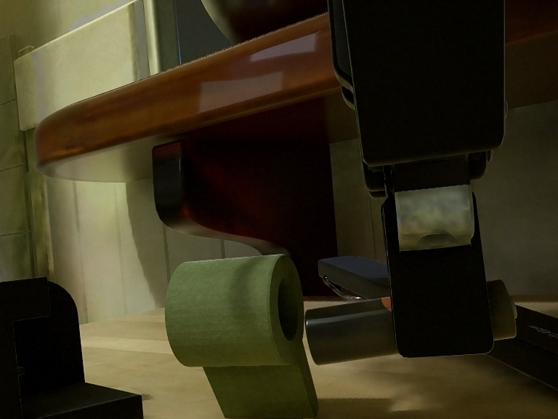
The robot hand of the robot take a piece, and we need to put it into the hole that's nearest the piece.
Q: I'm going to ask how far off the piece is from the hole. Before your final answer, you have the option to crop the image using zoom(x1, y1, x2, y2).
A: zoom(220, 209, 430, 419)
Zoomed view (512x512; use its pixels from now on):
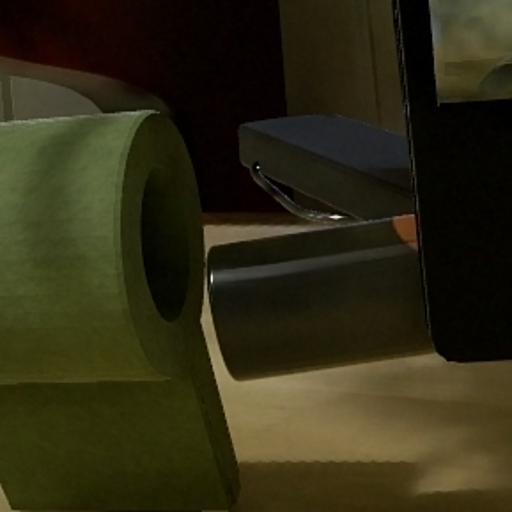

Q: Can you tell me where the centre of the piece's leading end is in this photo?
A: [215, 315]

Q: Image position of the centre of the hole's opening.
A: [165, 242]

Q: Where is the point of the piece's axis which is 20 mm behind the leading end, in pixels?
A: [406, 280]

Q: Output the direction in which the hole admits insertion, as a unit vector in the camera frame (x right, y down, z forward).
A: [-0.94, 0.10, 0.32]

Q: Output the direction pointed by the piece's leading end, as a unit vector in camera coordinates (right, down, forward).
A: [-0.96, 0.21, 0.17]

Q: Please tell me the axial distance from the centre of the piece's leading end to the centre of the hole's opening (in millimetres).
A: 4.8 mm

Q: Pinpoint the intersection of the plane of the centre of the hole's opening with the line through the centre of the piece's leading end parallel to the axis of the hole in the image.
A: [171, 317]

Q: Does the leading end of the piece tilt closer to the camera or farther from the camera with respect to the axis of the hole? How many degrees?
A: closer, 8 degrees

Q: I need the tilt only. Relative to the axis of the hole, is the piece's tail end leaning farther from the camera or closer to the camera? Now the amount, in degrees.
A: farther, 8 degrees

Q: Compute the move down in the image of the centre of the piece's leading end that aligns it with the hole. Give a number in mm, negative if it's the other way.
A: -7.7

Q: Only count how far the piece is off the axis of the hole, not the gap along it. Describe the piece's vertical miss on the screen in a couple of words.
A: Too far down

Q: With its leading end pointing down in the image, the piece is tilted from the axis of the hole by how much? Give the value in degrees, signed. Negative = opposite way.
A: 8

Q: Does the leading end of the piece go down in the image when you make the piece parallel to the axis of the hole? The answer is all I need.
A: no

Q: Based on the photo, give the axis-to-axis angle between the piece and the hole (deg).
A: 11 degrees

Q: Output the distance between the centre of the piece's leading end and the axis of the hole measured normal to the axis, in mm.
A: 7.7 mm
